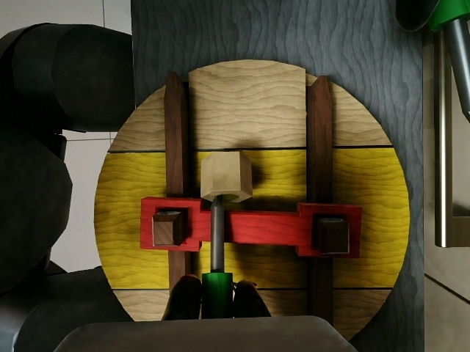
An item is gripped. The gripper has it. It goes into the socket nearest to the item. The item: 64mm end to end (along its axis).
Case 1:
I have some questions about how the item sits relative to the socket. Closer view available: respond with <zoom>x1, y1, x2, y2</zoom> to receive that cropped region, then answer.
<zoom>160, 160, 260, 260</zoom>
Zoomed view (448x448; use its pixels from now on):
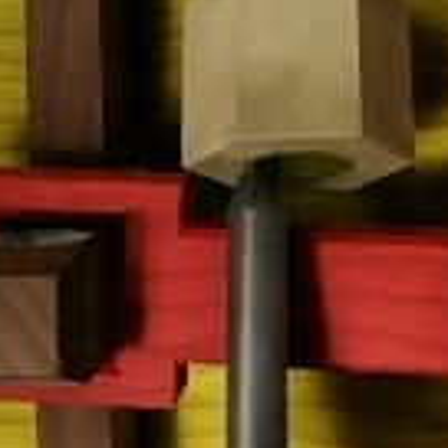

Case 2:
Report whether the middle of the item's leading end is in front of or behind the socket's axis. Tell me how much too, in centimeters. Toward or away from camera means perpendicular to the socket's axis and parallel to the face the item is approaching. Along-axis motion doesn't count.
behind, 0.24 cm

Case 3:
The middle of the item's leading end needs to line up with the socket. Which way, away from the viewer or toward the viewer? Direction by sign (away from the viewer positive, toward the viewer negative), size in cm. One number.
-0.24

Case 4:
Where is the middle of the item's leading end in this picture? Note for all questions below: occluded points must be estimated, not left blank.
(256, 174)

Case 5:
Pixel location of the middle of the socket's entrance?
(299, 166)

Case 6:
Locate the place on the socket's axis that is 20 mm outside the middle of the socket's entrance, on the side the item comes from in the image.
(302, 333)

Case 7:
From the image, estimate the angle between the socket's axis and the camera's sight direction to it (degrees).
75°

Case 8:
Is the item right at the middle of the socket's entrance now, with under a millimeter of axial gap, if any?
yes

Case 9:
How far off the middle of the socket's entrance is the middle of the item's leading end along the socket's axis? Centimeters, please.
0.04 cm

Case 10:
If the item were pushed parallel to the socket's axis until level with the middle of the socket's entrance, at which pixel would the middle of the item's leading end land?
(256, 171)
